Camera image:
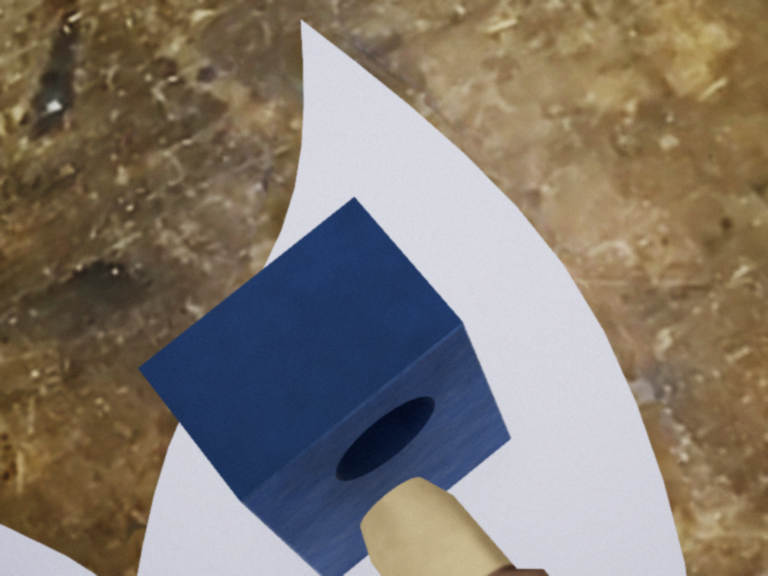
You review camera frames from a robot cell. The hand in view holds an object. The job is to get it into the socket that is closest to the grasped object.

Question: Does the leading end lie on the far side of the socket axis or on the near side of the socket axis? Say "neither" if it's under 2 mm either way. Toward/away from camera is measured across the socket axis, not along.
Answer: far side
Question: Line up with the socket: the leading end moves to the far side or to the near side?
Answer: near side
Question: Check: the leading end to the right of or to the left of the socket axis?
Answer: left
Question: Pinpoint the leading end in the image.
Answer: [389, 500]
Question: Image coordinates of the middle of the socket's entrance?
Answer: [385, 439]
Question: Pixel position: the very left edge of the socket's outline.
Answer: [337, 478]
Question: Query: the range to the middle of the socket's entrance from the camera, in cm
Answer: 42.2 cm
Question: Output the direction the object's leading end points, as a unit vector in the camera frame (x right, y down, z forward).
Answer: [-0.61, -0.71, 0.35]
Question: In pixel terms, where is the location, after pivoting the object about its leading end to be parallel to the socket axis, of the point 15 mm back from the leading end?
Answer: [429, 550]
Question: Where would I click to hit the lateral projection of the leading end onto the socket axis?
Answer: [413, 473]
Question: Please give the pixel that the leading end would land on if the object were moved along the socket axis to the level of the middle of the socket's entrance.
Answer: [361, 465]
